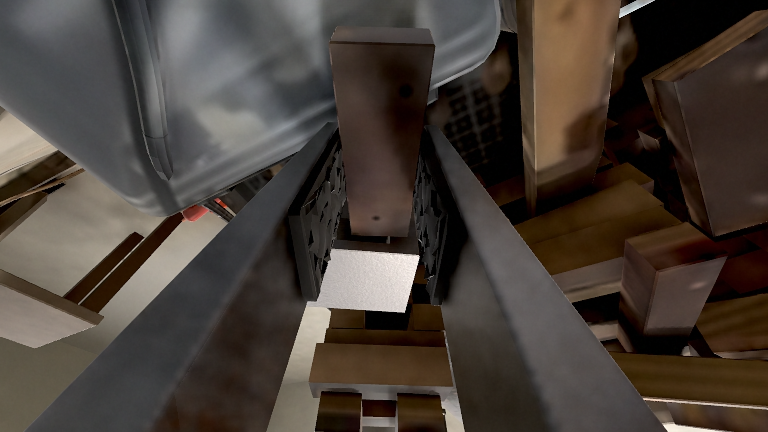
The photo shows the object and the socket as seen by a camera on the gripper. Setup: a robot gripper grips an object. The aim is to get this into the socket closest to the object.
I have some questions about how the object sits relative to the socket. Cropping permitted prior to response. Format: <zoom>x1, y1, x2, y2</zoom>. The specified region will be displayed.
<zoom>190, 0, 560, 370</zoom>
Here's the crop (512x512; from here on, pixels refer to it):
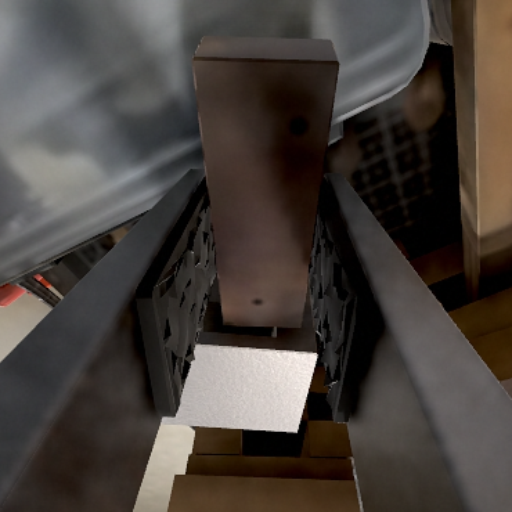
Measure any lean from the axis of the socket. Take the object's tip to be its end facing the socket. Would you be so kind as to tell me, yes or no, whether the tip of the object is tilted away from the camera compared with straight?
Yes
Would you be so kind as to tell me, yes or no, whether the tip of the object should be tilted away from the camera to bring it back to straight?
No
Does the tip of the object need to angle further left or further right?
Further left
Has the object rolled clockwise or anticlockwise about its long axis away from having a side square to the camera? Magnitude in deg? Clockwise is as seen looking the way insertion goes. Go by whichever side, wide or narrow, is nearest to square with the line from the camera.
Clockwise, 1 degree
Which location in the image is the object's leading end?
(263, 311)
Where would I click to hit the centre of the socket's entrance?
(237, 318)
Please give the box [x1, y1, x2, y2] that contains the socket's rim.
[193, 300, 276, 337]
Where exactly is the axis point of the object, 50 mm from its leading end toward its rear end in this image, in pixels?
(265, 149)
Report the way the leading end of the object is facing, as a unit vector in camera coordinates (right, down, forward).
[-0.02, 0.66, 0.75]
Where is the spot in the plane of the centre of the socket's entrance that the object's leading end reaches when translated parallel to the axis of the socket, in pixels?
(262, 318)
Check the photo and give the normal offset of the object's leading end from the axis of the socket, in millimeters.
7.5 mm
